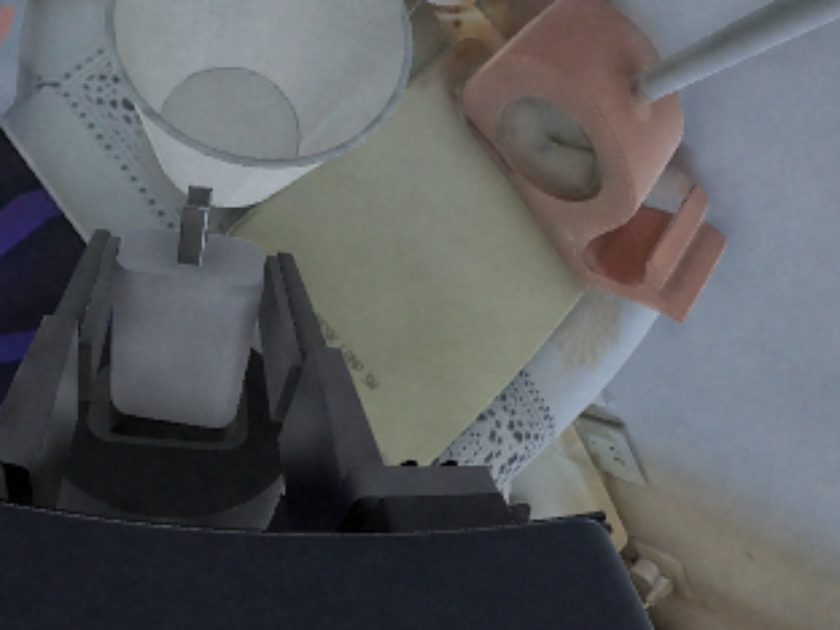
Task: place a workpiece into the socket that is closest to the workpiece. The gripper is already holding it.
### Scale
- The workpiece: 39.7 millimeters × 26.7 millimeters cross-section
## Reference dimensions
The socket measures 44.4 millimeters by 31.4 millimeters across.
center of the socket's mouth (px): (169, 403)
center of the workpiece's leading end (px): (175, 395)
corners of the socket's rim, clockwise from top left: (110, 366), (234, 376), (237, 444), (96, 432)
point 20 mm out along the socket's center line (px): (173, 359)
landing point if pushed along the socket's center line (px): (174, 408)
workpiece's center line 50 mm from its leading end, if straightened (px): (187, 265)

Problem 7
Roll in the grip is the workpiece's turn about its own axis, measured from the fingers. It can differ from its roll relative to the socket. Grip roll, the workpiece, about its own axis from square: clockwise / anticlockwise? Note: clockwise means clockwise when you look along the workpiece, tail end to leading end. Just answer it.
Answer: clockwise

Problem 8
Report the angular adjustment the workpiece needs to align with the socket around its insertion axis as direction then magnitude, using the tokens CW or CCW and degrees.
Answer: CCW 5.1

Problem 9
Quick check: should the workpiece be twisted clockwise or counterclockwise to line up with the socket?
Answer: counterclockwise

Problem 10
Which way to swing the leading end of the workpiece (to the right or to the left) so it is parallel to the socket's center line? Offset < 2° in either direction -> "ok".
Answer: ok

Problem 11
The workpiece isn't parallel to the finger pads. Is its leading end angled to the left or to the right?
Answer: right

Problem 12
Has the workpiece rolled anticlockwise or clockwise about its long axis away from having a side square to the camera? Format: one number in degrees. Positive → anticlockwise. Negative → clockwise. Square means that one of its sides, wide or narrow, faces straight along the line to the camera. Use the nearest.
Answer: -3.2
